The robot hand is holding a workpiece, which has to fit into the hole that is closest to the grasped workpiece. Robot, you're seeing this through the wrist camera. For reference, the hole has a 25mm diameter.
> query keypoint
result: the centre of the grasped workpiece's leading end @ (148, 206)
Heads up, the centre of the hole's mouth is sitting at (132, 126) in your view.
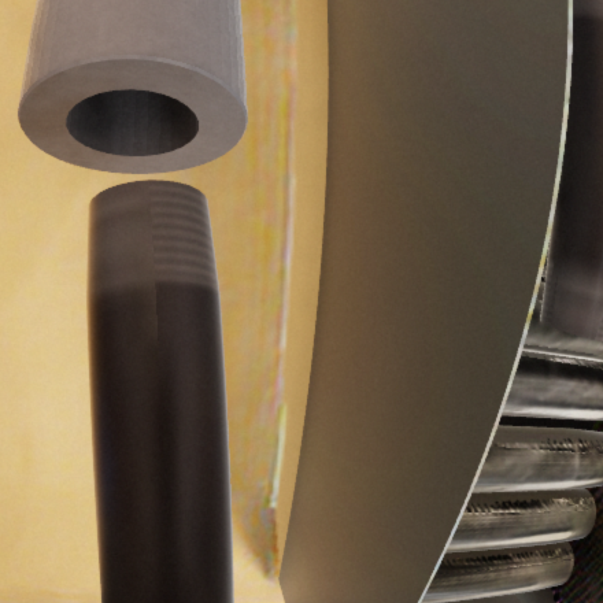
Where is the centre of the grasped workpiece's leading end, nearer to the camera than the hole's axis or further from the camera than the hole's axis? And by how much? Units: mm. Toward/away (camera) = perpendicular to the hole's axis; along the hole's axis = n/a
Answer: Nearer, 8.4 mm
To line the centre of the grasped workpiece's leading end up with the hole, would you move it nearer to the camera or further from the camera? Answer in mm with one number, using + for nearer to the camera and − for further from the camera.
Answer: -8.4
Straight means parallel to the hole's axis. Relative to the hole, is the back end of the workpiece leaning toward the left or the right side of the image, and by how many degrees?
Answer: Toward the right side, 4 degrees
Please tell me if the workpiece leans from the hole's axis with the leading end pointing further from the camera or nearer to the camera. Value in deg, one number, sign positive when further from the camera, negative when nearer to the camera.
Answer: 2
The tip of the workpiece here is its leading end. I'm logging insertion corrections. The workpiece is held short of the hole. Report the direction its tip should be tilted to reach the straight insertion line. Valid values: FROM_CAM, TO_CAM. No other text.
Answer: TO_CAM
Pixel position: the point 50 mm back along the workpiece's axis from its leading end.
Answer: (164, 520)
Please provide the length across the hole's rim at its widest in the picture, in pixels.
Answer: 133 px
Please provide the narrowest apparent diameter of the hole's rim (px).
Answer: 66 px
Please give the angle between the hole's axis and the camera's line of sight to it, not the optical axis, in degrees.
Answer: 58°
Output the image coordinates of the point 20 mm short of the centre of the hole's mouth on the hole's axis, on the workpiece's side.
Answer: (128, 220)
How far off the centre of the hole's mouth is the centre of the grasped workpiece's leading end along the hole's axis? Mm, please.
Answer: 20.8 mm
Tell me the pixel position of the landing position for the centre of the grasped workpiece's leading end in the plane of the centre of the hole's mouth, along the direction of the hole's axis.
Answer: (151, 103)
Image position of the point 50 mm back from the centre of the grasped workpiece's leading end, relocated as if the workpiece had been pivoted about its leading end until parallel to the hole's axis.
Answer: (139, 518)
